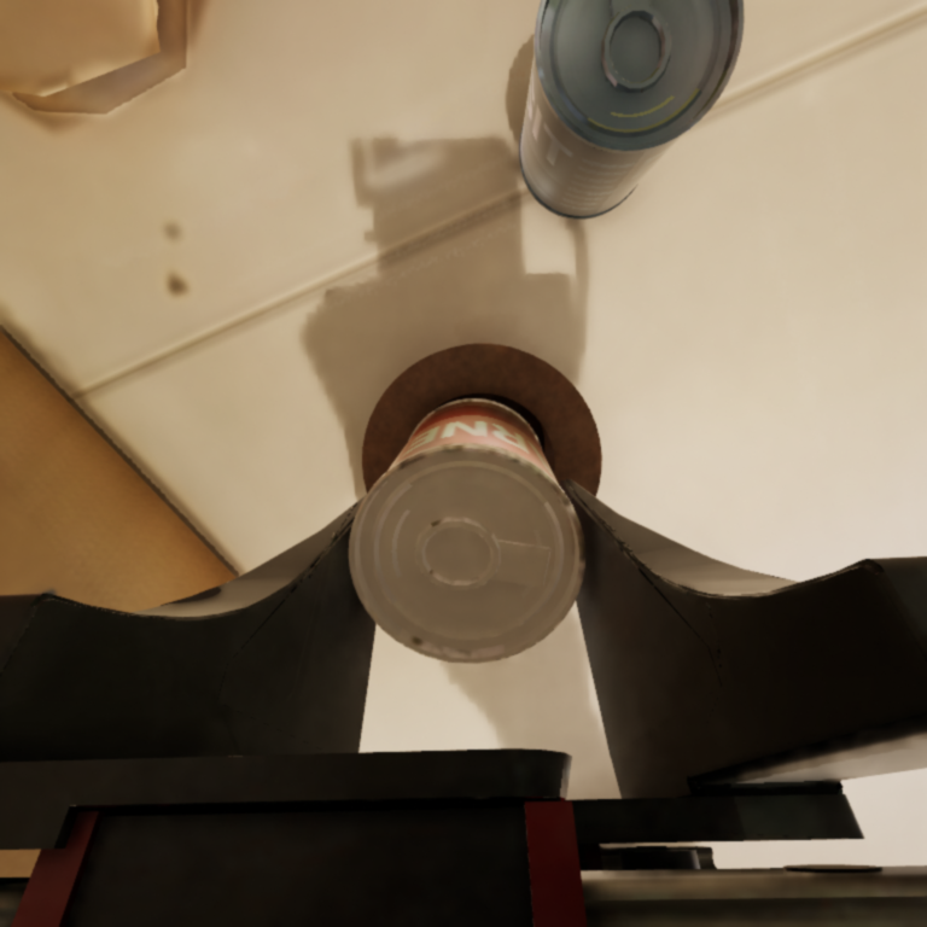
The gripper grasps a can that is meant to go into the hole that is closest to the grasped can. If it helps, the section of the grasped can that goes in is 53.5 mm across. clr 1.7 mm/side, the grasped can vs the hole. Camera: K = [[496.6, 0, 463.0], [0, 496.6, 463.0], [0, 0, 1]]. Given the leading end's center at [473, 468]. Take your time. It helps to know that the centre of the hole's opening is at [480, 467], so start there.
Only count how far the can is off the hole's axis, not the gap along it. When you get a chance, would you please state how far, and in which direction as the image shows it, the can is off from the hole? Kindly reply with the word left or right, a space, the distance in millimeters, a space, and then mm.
left 2.6 mm

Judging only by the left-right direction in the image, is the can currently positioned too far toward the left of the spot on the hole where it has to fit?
Yes

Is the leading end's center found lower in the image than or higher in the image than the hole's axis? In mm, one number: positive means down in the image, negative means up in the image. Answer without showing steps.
-0.1

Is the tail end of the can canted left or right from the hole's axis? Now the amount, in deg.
right, 0.7°

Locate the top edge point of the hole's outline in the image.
[481, 393]

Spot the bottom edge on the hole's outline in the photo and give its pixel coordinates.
[479, 536]

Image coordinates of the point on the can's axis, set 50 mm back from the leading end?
[470, 513]

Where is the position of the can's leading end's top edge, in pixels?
[473, 398]

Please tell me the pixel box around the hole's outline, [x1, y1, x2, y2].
[407, 393, 554, 536]

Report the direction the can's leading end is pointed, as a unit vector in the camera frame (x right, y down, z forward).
[0.04, -0.25, 0.97]

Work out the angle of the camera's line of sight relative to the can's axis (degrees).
14.9°

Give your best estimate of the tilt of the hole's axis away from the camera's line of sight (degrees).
14.4°

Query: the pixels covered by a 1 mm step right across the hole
2.6

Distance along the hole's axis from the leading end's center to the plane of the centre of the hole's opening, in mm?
Unclear when looking along the axis: about 0 to 19 mm. A look from the side would help.

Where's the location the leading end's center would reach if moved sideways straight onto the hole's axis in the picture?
[480, 468]

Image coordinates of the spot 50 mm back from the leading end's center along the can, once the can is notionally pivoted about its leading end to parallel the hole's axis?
[468, 512]

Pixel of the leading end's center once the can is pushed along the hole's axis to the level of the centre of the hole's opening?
[473, 466]

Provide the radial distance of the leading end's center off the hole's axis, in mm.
2.6 mm
